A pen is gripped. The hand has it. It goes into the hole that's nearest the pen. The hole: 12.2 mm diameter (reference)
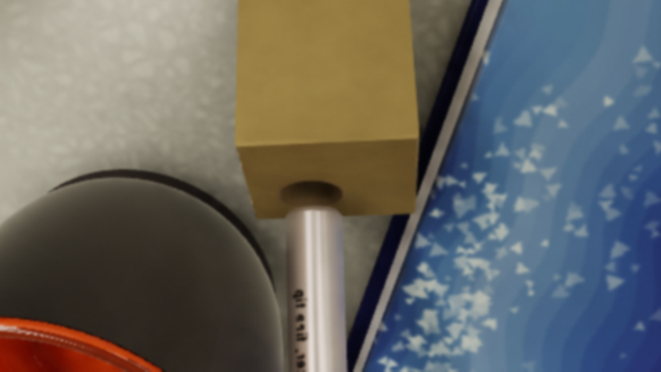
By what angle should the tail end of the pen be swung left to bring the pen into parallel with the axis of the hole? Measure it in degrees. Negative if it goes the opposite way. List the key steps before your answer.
Leading end at (313, 211)
20 mm back along its center line: (316, 316)
If it were straight, that would be at (315, 311)
The difference has a component of 0.9 px right
At about 5.43 px/mm, that's 0.9 / 5.43 = 0.2 mm
Its tail end leans asin(0.2 / 20) = 1° that way, so its leading end points left
Answer: 1
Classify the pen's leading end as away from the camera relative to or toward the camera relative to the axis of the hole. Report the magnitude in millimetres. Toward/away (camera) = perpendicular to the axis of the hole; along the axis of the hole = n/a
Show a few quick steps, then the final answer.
Leading end at (313, 211), hole at (311, 194)
Gap along the axis ≈ 3.4 mm
Pushed straight in, it lands at (313, 195)
Its miss has a component of 0.6 px away from the camera
Scale that way ≈ 2.21 px/mm
Offset = 0.6 / 2.21 = 0.3 mm
Answer: Away, 0.3 mm
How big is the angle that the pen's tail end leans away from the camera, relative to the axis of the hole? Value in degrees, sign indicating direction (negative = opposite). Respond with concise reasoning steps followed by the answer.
Leading end at (313, 211)
20 mm back along its center line: (316, 316)
If it were straight, that would be at (315, 311)
The difference has a component of 6.3 px away from the camera
At about 1.77 px/mm, that's 6.3 / 1.77 = 3.6 mm
Its tail end leans asin(3.6 / 20) = 10° that way, so its leading end points toward the camera
Answer: 10
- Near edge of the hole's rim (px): (310, 180)
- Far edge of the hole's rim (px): (311, 207)
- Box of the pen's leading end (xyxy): [285, 204, 341, 218]
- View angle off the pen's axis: 76°
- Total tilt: 10°
